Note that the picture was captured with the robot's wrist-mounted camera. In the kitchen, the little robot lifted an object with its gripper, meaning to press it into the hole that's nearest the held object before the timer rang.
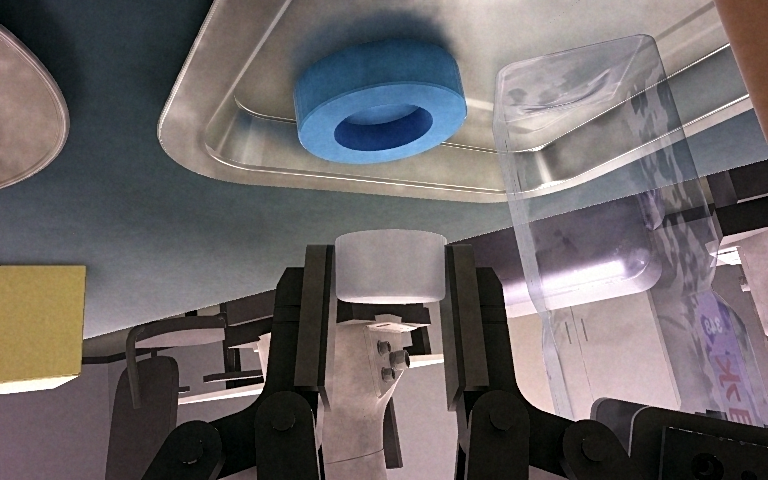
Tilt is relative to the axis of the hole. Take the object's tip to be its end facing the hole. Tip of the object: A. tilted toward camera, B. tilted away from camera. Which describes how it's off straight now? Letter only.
A
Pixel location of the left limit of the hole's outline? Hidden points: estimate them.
(334, 137)
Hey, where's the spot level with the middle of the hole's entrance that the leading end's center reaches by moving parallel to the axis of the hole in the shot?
(370, 112)
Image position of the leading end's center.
(390, 240)
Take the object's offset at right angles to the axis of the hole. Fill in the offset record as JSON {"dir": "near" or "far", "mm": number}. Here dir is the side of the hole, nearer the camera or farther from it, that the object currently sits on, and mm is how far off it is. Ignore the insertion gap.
{"dir": "near", "mm": 12.1}
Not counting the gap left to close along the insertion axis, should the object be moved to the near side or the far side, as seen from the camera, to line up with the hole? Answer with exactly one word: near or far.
far
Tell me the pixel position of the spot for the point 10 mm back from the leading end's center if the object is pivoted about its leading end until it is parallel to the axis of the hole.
(396, 276)
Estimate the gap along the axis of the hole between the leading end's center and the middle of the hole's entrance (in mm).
37.7
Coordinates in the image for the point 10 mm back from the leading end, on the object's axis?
(391, 277)
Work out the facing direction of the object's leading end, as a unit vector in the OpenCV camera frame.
[0.00, -0.98, 0.18]
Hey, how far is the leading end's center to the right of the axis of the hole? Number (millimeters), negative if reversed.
-3.1
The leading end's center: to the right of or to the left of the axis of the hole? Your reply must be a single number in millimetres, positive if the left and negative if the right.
3.1
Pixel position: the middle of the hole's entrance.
(383, 129)
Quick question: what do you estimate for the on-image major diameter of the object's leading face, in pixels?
111
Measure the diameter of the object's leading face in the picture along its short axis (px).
20
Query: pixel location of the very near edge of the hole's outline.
(380, 105)
